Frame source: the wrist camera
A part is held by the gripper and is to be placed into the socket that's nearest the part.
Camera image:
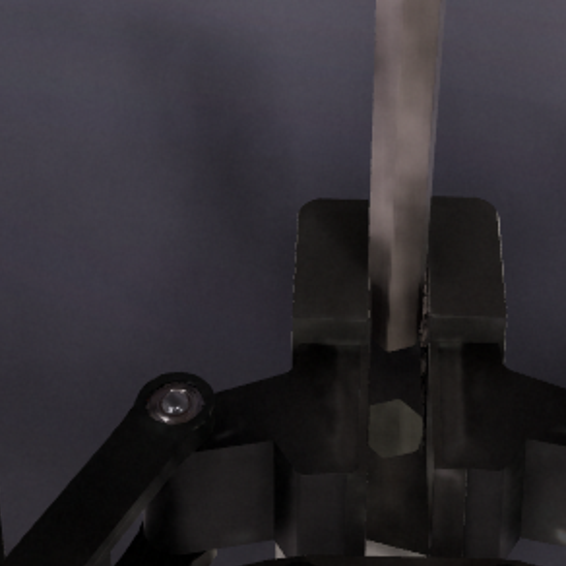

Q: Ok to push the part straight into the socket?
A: No. Tilt the part's rear end 14 deg away from the camera, pivoting on its leading end. Shift the part 5.3 mm towards the camera. Then slide it straight in.
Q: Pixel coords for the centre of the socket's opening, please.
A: [391, 428]
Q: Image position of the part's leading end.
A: [394, 325]
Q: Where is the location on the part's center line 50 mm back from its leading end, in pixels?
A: [408, 48]
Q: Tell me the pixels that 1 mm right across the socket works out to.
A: 9.4
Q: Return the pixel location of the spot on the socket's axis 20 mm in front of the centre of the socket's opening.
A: [395, 295]
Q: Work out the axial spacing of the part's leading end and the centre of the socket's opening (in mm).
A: 9.2 mm
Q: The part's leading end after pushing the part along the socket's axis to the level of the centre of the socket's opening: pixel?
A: [392, 385]
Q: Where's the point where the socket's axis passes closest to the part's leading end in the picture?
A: [393, 368]
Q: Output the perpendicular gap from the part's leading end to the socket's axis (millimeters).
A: 5.3 mm
